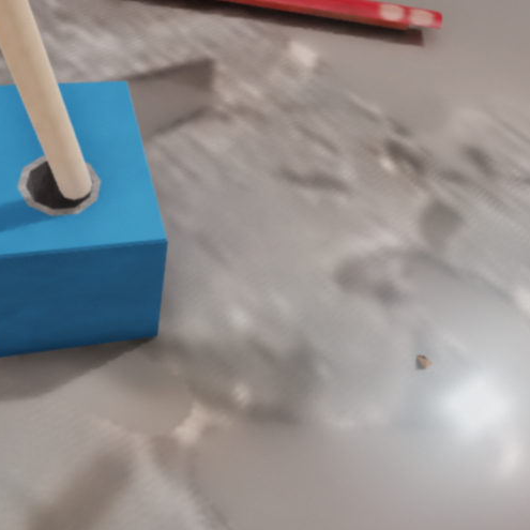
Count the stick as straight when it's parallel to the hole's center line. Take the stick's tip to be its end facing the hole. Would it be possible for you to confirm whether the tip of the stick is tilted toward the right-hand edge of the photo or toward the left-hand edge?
It is tilted toward the right-hand edge.

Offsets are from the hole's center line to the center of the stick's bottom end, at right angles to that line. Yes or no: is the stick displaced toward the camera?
Yes

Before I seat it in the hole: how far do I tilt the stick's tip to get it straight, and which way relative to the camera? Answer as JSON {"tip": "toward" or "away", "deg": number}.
{"tip": "away", "deg": 4}

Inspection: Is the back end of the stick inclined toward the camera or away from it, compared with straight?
The back end is inclined 4° away from the camera.

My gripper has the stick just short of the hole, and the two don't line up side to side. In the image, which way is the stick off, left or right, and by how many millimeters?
Right, 2.5 mm

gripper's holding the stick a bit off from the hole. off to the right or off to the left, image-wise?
to the right

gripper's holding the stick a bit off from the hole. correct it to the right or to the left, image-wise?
to the left
